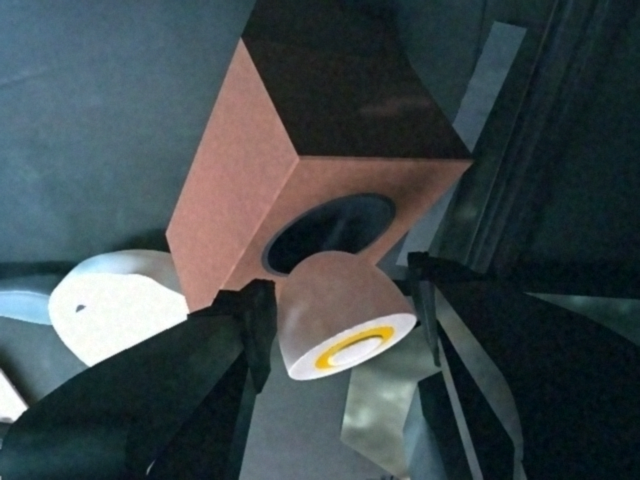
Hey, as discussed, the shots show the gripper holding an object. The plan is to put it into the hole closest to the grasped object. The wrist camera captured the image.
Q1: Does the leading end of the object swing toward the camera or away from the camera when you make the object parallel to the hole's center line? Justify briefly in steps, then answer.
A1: If it were straight, the object would be seen about 66° from end-on
It's seen about 65° from end-on
Its tail end leans 66 - 65 = 1° toward the camera, so its leading end points away from the camera
Final answer: toward
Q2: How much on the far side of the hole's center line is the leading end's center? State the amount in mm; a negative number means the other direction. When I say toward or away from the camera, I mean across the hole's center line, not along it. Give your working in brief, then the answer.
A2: Leading end at x=313, y=259, hole at x=330, y=238
Gap along the axis ≈ 3.6 mm
Pushed straight in, it lands at x=308, y=249
Its miss has a component of 1.0 px away from the camera
Scale that way ≈ 1.43 px/mm
Offset = 1.0 / 1.43 = 0.7 mm
Final answer: 0.7
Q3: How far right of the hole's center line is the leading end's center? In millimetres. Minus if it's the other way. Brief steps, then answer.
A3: Leading end at x=313, y=259, hole at x=330, y=238
Gap along the axis ≈ 3.6 mm
Pushed straight in, it lands at x=308, y=249
Its miss has a component of 23.9 px left
Scale that way ≈ 3.37 px/mm
Offset = 23.9 / 3.37 = 7.1 mm
Final answer: -7.1
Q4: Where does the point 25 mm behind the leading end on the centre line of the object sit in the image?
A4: x=347, y=335
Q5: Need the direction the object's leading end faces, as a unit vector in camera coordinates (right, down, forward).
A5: [-0.38, -0.81, 0.45]
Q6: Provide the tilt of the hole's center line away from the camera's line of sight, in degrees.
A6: 65°
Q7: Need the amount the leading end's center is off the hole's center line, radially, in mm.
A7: 7.1 mm
